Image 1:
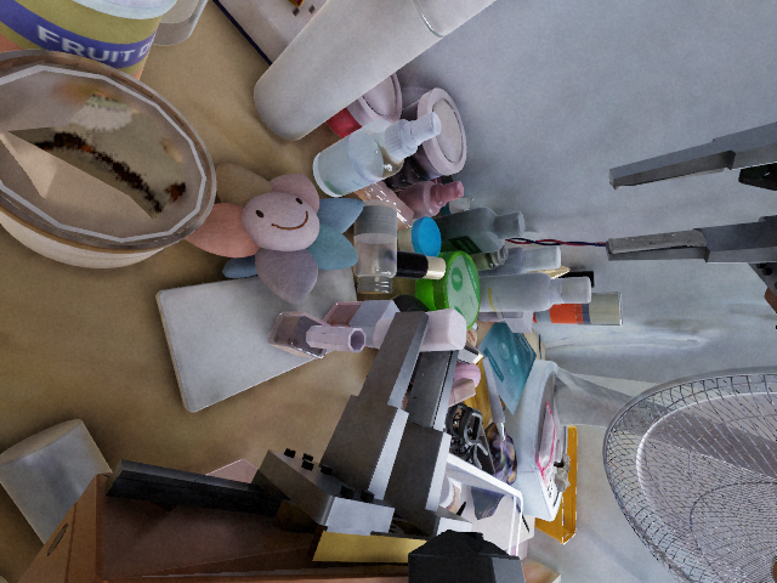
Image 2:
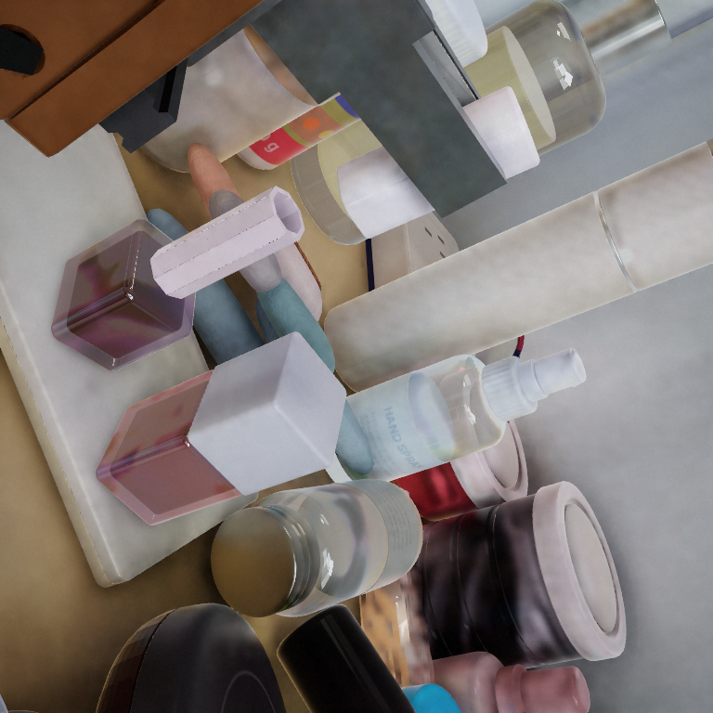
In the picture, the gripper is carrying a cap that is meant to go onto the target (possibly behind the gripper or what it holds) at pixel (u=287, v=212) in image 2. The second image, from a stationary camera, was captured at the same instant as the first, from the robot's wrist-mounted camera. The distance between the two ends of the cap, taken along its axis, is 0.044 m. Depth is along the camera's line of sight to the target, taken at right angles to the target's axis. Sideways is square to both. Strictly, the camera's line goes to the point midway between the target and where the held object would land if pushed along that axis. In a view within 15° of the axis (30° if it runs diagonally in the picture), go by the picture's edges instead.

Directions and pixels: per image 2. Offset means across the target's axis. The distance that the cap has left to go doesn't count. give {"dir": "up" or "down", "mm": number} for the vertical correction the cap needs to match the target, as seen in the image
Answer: {"dir": "up", "mm": 5.2}

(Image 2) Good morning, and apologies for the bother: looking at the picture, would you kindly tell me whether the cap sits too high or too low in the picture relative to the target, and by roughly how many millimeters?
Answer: Too low, by 5.2 mm

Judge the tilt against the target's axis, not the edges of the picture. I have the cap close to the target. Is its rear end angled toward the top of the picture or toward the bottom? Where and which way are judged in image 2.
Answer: Bottom

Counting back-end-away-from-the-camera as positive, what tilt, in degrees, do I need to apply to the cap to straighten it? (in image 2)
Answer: -7 degrees

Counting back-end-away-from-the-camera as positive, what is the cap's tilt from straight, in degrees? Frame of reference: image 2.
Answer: 7 degrees

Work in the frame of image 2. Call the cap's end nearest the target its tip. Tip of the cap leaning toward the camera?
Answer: Yes
